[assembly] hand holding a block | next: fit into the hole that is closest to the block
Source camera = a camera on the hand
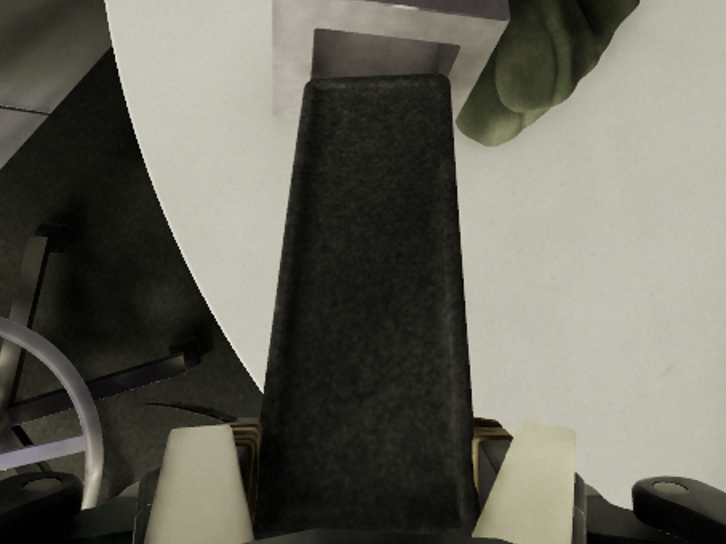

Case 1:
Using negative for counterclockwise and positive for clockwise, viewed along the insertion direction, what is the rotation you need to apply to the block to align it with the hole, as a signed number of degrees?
+14°
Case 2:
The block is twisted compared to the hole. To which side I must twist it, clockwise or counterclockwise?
Clockwise
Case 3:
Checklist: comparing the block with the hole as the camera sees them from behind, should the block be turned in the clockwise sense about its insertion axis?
Yes
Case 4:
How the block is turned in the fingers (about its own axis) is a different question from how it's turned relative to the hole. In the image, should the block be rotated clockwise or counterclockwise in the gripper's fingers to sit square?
clockwise
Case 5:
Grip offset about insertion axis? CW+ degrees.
-6°
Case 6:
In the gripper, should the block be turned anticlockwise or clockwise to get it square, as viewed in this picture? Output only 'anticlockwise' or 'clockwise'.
clockwise
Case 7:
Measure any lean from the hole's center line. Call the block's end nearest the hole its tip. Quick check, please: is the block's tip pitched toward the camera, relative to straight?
No
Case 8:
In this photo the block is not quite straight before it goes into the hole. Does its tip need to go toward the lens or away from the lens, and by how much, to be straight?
Toward the lens, 8°
